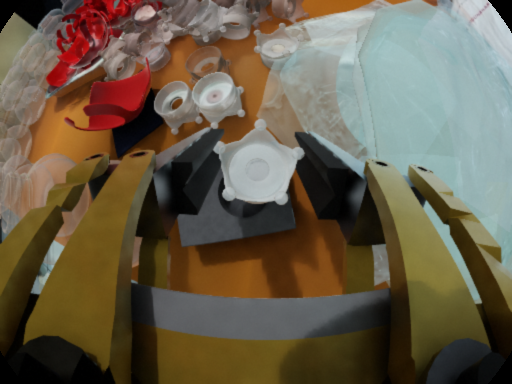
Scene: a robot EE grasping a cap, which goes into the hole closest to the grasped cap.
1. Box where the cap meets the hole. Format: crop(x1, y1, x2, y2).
crop(160, 100, 330, 270)
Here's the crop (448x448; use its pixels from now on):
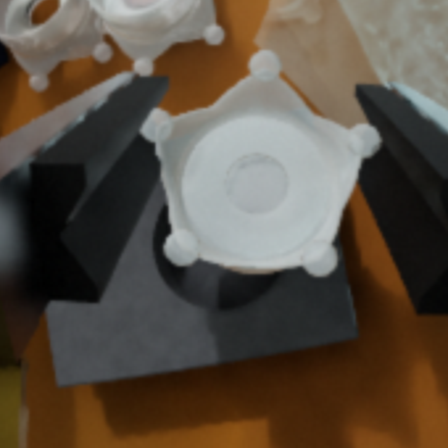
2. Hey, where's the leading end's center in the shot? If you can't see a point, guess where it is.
[256, 201]
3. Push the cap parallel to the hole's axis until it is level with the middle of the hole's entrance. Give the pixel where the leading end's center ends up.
[261, 209]
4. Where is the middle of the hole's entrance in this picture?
[219, 240]
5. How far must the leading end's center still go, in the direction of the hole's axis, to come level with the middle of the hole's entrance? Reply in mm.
Hard to tell from this far: probably 0 to 15 mm. A closer look would settle it.
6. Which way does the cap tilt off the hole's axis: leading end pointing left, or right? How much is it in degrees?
Left, 10°
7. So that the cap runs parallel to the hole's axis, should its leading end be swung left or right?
Right
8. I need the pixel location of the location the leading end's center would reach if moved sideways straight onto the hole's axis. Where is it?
[210, 234]
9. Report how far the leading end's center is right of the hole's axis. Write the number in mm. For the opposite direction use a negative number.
12
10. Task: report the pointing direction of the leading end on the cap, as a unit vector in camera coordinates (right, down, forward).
[-0.01, 0.21, 0.98]
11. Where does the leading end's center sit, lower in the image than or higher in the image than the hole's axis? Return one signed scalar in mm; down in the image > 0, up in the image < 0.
-8
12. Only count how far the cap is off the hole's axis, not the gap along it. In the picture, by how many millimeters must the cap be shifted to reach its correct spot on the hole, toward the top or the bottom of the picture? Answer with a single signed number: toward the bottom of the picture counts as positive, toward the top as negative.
+8 mm
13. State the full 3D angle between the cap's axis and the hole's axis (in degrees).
10°
